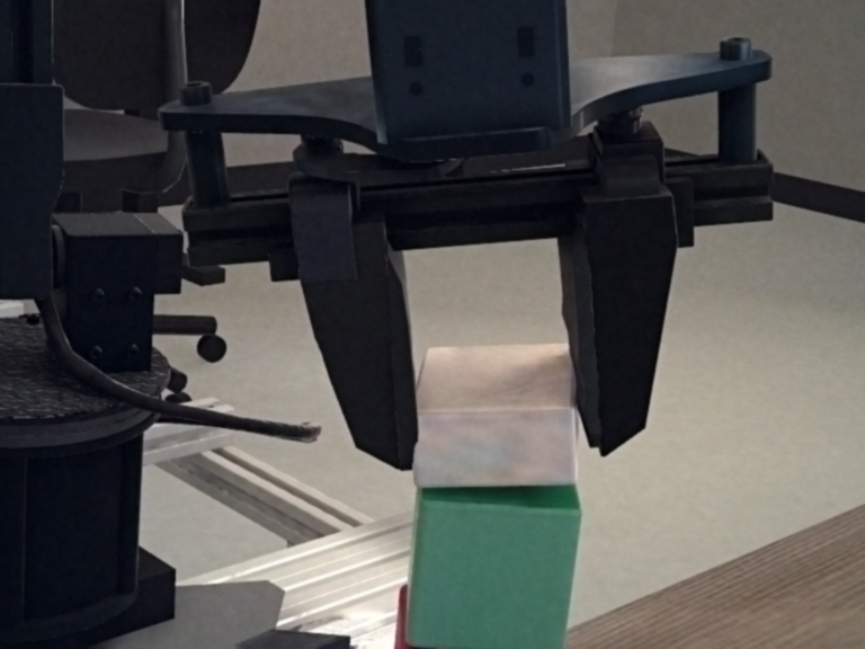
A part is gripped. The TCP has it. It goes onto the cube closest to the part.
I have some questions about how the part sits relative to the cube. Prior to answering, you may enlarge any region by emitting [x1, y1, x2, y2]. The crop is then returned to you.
[340, 280, 620, 560]
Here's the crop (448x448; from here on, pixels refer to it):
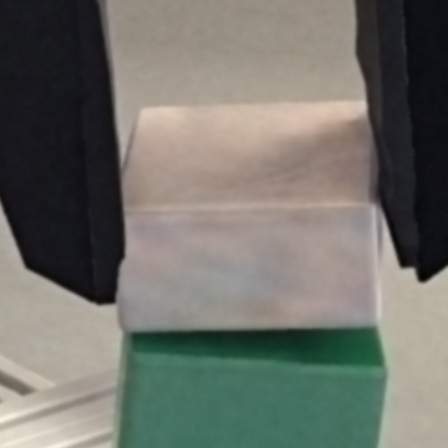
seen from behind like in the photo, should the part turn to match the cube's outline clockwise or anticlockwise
anticlockwise
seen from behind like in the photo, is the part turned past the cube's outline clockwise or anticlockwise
clockwise
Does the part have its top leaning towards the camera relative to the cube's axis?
yes
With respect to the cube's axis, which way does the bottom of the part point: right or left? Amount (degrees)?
right, 8.3 degrees
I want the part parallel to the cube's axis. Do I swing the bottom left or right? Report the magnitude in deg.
left, 8.3 degrees
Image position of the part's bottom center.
(256, 270)
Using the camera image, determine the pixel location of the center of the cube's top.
(253, 310)
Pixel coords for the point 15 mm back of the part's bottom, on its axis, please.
(248, 153)
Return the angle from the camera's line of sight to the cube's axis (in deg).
68.1 degrees
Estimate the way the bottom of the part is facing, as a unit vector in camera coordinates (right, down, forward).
[0.08, 0.92, 0.38]
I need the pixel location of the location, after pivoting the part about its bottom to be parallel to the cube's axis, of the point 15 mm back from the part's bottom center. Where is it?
(268, 148)
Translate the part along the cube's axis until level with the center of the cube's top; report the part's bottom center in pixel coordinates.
(252, 309)
